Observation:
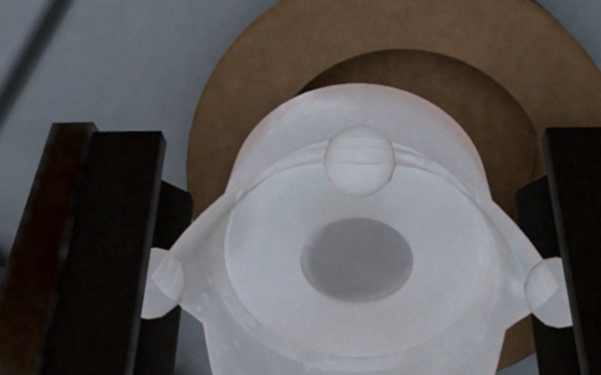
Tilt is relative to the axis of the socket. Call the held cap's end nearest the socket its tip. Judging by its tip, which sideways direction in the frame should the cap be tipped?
Right

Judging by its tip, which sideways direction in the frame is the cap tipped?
Left

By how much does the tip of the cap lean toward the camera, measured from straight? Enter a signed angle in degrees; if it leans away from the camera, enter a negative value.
11°

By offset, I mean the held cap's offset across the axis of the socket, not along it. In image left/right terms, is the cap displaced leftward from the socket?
Yes

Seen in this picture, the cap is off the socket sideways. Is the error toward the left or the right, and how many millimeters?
Toward the left, 6 mm
